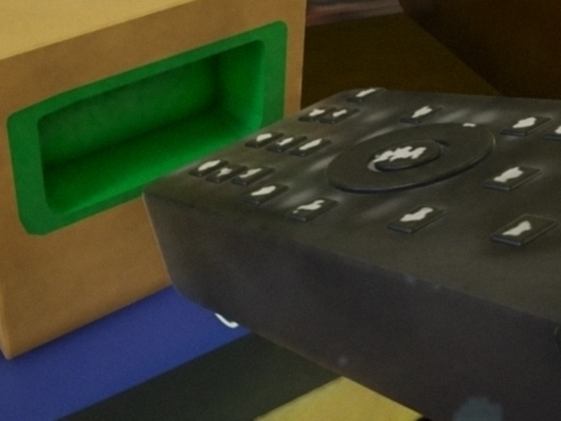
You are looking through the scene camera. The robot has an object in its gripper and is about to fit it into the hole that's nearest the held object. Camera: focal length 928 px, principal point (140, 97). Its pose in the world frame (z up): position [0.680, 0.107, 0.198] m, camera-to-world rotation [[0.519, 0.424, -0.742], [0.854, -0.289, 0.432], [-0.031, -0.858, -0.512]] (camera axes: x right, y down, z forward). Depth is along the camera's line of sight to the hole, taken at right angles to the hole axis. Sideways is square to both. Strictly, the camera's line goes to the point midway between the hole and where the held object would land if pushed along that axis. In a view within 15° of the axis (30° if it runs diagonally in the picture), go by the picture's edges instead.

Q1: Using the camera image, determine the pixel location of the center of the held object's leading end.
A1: (260, 184)
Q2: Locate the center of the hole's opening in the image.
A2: (159, 127)
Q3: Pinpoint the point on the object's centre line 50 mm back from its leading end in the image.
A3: (434, 225)
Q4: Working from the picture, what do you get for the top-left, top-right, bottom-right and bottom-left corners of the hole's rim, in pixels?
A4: (35, 114), (265, 36), (261, 137), (48, 221)
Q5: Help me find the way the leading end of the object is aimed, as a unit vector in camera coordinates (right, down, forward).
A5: [-0.45, -0.05, 0.89]
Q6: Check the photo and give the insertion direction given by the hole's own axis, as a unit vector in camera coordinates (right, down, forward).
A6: [-0.52, -0.42, 0.74]
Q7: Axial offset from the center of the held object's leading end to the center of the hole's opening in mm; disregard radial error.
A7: 30.9 mm
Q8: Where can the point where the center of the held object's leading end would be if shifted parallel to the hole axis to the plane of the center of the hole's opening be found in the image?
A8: (179, 119)
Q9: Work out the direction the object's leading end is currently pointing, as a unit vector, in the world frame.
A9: [-0.92, 0.02, -0.40]
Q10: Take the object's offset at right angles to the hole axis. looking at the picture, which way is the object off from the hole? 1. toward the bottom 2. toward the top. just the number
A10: 2
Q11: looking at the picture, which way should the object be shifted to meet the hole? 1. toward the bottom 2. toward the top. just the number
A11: 1
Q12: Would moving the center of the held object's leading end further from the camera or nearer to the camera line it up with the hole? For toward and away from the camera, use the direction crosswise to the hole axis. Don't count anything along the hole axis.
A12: Nearer
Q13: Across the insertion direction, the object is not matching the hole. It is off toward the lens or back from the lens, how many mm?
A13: Back from the lens, 3.6 mm.
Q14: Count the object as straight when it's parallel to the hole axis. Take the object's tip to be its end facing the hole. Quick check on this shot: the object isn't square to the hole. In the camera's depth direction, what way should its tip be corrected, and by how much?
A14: Toward the camera, 19°
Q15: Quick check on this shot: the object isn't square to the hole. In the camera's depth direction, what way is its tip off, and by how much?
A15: Away from the camera, 19°
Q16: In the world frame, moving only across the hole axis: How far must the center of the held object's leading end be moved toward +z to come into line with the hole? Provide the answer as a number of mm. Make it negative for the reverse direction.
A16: 0.0
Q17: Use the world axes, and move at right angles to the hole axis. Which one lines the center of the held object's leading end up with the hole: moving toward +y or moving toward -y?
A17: -y
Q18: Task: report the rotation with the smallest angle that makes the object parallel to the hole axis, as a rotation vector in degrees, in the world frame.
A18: [0, 24, 1]
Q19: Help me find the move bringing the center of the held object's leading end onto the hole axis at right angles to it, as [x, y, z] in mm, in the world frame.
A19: [0.0, -5.7, 0.0]
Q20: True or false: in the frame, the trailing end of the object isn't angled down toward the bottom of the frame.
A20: True
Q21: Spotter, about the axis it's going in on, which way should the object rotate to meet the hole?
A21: Clockwise
